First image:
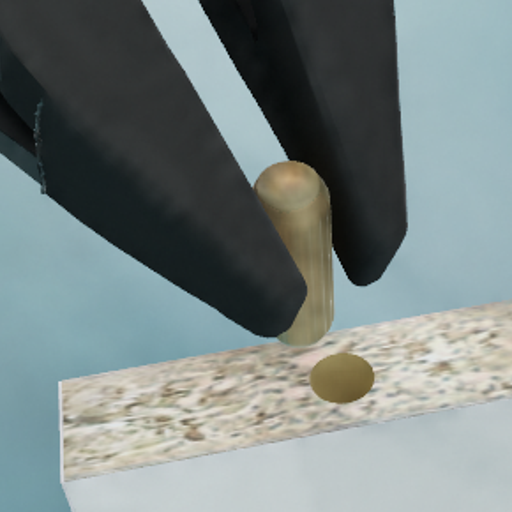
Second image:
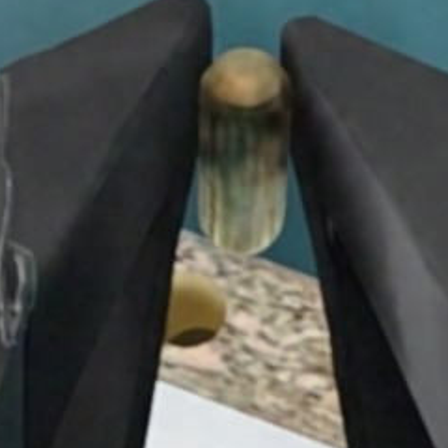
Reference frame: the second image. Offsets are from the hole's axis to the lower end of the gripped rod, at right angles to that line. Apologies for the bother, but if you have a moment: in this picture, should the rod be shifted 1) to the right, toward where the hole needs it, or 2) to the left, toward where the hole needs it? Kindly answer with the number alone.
2
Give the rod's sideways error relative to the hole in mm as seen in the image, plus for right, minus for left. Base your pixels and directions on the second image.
+6.6 mm
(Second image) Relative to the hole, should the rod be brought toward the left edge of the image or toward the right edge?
It should be brought toward the left edge.
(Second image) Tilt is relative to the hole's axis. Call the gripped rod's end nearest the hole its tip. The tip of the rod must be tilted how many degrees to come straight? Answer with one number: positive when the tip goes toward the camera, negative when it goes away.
-8°
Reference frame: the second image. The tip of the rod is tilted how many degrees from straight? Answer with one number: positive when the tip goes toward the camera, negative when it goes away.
+8°
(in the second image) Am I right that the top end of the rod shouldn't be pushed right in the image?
Yes
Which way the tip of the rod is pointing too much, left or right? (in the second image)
It points too much to the left.
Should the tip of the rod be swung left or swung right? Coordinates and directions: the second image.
It should be swung right.
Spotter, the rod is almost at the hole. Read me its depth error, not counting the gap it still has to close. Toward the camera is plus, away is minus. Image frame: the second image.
-1.1 mm
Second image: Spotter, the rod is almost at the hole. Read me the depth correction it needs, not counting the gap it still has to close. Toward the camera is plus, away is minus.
+1.1 mm
